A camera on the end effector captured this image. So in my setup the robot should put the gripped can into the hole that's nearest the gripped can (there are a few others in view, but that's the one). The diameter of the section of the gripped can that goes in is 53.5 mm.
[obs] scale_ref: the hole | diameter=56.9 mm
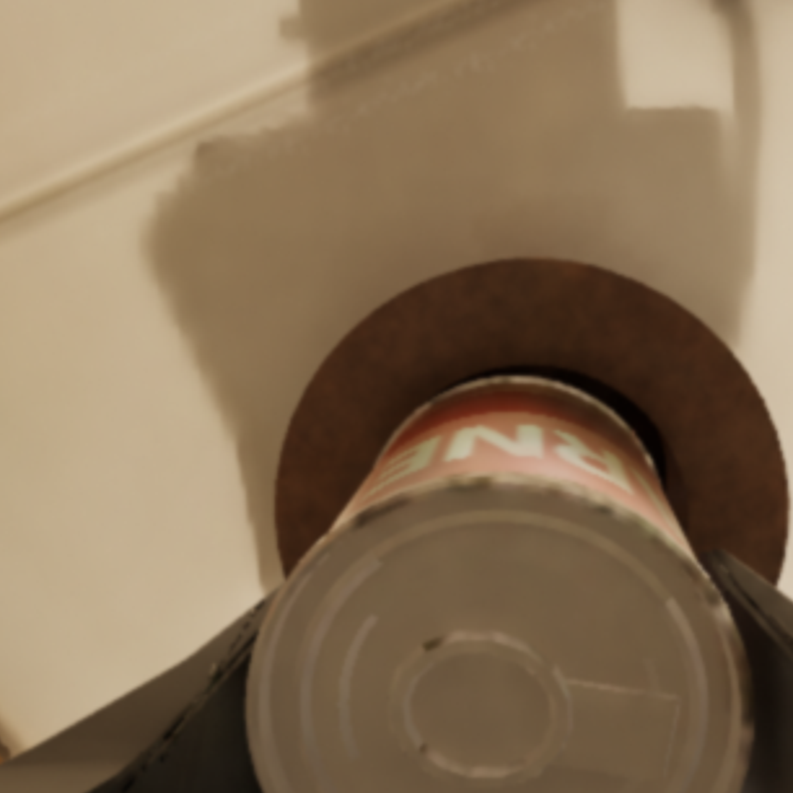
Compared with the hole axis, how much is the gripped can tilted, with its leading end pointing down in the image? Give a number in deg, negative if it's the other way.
0

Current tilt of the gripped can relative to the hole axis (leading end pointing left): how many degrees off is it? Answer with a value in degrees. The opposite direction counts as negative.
1

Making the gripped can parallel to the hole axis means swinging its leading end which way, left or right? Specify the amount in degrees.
right, 1°

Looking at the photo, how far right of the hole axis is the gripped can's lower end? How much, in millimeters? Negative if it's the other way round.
-2.6

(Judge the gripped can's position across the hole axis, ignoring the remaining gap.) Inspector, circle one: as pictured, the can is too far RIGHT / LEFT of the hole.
Left
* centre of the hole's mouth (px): (528, 523)
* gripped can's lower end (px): (514, 526)
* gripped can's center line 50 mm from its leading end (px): (507, 624)
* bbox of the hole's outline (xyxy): [371, 364, 688, 672]
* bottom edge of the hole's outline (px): (527, 672)
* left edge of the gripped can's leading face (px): (363, 525)
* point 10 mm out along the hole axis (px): (527, 538)
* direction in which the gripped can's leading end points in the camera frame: [0.04, -0.25, 0.97]

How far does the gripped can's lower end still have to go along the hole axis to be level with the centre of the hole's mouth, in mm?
Can't tell exactly from nearly end-on: about 0 to 6 mm. A look from the side would settle it.
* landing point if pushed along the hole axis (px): (514, 523)
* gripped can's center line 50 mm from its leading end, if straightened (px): (502, 621)
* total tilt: 1°
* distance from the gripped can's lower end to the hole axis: 2.6 mm
